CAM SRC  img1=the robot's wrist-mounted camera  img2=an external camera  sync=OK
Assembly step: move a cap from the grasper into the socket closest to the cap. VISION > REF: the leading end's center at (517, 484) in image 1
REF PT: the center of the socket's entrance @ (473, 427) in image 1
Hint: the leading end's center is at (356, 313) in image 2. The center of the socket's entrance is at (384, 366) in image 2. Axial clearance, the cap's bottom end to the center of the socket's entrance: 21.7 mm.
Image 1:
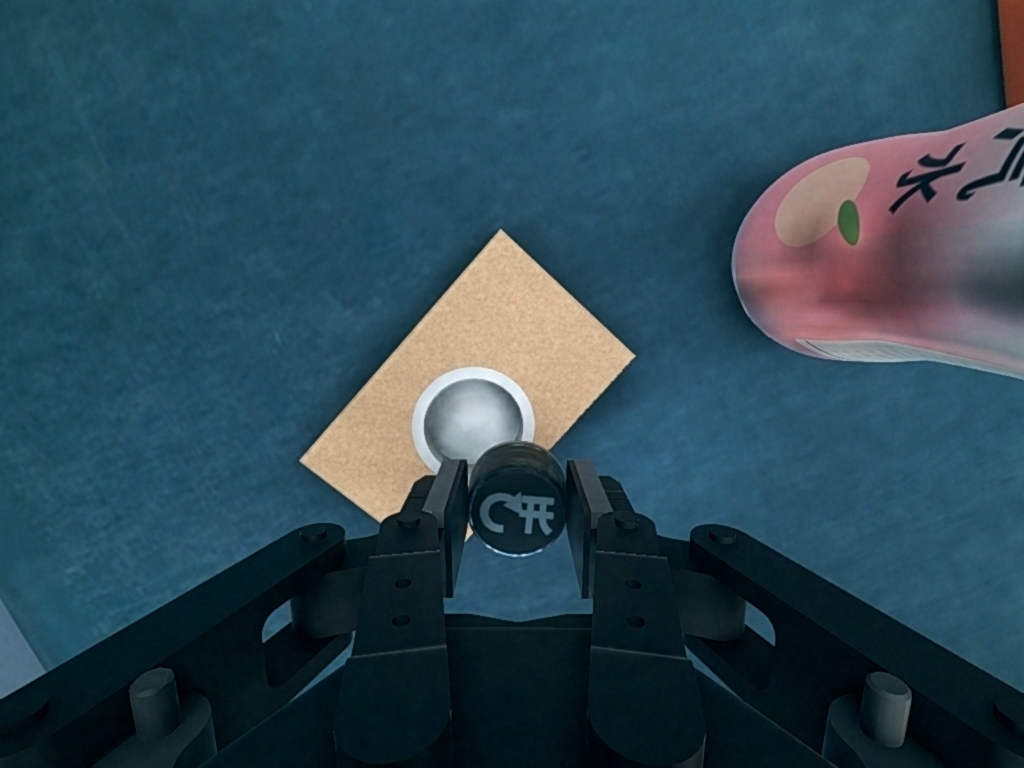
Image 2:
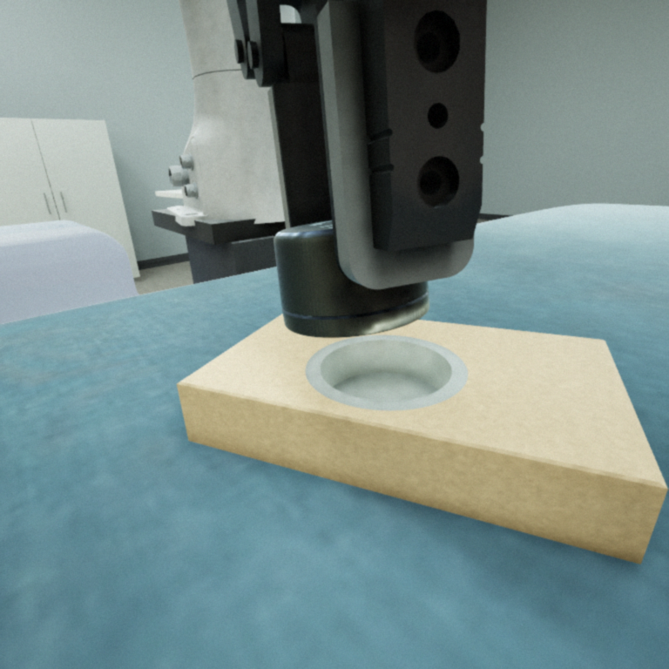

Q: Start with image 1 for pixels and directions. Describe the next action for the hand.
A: Tilt the cap's rear end 6 degrees to the right and 3 degrees nearer to the camera, pivoting on its leading end. Move the cap 11.4 mm to the left and 15.2 mm nearer to the camera. Then push it straight in.
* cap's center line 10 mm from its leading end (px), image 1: (517, 499)
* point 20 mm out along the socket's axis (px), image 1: (474, 444)
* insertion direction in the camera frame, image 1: [-0.08, -0.18, 0.98]
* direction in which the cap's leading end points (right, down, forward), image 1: [0.02, -0.25, 0.97]
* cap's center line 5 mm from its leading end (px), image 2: (353, 290)
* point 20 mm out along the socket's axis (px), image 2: (385, 295)
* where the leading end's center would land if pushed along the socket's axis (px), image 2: (357, 400)
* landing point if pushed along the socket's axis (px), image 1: (511, 462)

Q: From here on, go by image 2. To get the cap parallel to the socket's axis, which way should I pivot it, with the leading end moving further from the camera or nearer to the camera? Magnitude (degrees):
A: 4 degrees further

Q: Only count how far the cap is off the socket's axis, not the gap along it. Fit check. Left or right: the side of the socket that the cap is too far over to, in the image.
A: Left

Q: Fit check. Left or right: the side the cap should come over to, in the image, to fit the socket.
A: Right
